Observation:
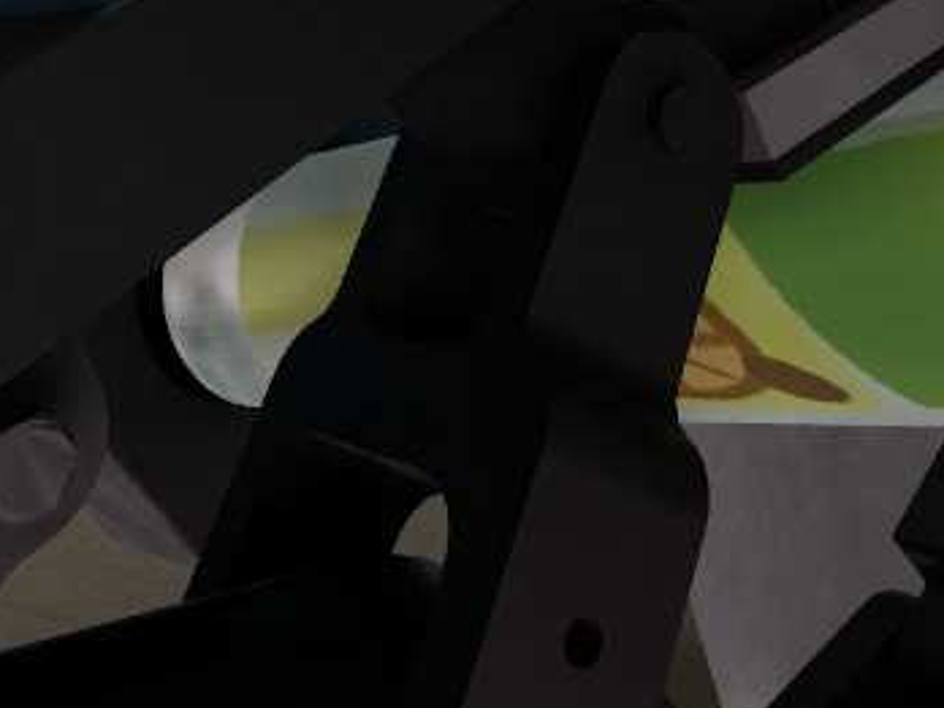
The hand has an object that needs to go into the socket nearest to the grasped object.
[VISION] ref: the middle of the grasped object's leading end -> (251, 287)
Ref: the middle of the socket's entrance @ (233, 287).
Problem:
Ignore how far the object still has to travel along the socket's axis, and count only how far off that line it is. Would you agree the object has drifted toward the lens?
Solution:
Yes
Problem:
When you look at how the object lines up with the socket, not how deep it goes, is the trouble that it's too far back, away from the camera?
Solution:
No
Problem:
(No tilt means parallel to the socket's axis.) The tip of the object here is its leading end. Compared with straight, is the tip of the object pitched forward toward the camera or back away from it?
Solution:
The tip is pitched forward toward the camera.
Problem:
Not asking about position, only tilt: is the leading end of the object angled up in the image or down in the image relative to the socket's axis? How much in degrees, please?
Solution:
down, 3°
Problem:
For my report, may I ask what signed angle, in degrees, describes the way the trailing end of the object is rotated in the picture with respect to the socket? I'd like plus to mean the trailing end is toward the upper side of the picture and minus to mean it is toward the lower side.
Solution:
+3°
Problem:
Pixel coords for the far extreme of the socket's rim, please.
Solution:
(322, 286)
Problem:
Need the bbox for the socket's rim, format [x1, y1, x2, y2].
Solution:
[136, 177, 321, 402]
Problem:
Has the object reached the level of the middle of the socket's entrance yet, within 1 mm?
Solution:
no
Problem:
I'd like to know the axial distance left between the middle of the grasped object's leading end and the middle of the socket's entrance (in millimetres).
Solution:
11.2 mm
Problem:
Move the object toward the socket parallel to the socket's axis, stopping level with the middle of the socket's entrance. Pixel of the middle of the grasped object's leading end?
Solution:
(215, 287)
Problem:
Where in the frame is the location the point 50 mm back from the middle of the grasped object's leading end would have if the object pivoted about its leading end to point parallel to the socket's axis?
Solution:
(465, 286)
